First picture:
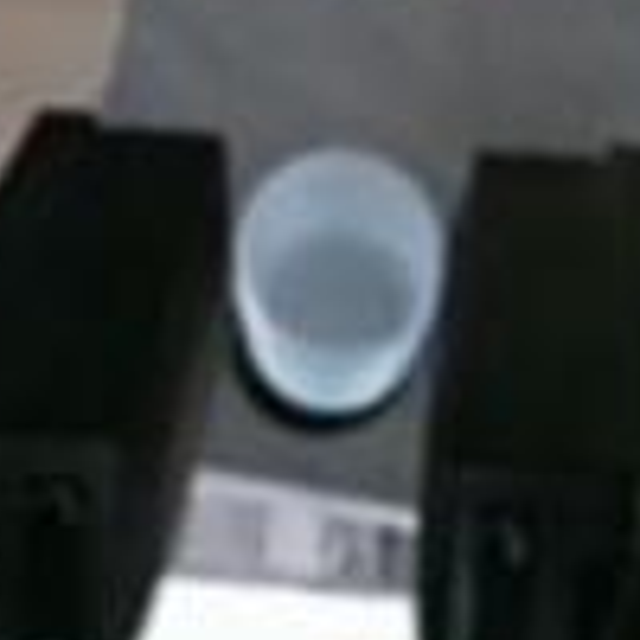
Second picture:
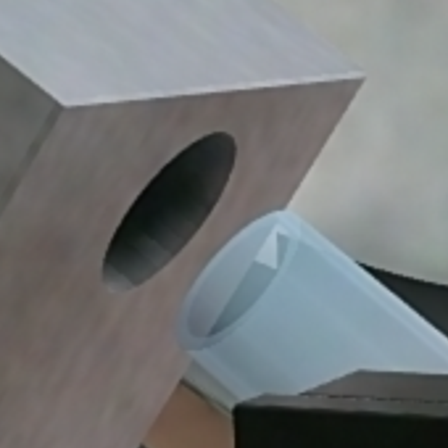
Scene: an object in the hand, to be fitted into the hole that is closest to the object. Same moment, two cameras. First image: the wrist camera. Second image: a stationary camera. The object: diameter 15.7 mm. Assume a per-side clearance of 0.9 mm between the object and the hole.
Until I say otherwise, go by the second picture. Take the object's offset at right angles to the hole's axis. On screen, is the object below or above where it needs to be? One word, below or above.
below
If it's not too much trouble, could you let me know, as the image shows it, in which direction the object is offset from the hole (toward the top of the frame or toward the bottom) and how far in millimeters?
Toward the bottom of the frame, 0.9 mm
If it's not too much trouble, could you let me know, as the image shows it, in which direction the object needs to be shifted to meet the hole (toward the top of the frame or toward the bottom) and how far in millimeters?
Toward the top of the frame, 0.9 mm
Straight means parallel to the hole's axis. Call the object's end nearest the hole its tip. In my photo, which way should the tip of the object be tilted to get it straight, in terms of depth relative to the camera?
Toward the camera
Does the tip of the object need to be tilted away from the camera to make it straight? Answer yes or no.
no
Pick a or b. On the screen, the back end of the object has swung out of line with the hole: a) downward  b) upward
a
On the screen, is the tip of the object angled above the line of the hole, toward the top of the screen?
Yes
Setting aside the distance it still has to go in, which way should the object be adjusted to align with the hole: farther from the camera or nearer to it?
Farther
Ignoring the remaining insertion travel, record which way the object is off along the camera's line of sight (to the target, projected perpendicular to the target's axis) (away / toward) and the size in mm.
Toward, 1.6 mm
